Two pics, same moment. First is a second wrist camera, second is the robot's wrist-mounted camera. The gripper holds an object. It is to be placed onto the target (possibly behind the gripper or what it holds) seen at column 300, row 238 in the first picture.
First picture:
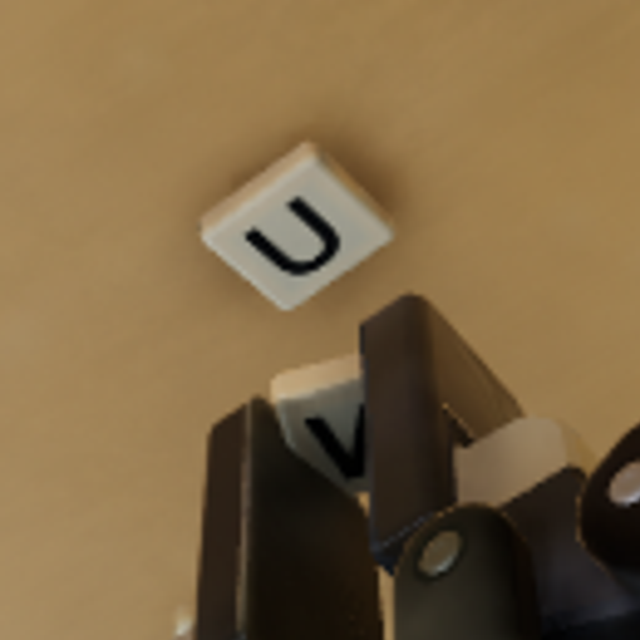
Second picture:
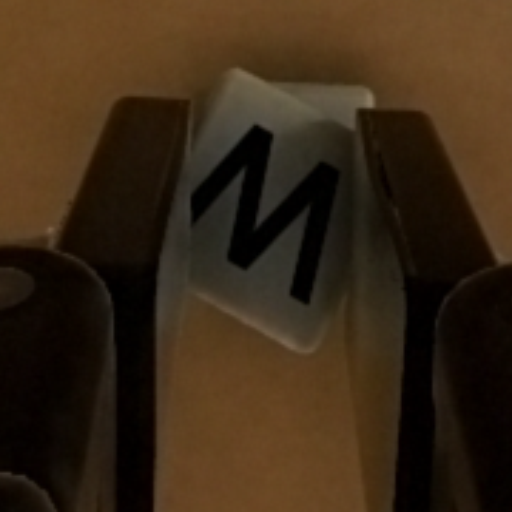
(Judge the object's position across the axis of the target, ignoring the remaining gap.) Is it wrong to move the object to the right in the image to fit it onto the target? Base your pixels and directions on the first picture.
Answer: Yes
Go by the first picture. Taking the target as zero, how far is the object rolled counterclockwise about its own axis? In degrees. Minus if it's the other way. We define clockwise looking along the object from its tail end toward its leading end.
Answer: -26
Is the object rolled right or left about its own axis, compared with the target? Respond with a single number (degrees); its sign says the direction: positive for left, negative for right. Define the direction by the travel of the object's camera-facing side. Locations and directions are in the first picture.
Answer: -26
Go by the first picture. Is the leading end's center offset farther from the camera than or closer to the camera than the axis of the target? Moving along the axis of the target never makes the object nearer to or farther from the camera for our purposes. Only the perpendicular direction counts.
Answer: Closer
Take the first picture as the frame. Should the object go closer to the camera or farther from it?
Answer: Farther
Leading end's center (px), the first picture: [365, 407]
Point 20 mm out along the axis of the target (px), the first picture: [331, 351]
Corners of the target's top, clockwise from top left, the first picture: [196, 239], [315, 154], [401, 237], [286, 317]
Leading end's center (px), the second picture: [268, 203]
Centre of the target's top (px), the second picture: [292, 166]
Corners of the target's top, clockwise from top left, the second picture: [216, 79], [375, 87], [370, 255], [206, 247]
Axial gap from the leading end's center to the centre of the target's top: 30.8 mm
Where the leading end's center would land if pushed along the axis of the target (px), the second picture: [271, 169]
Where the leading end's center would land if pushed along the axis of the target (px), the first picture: [313, 225]
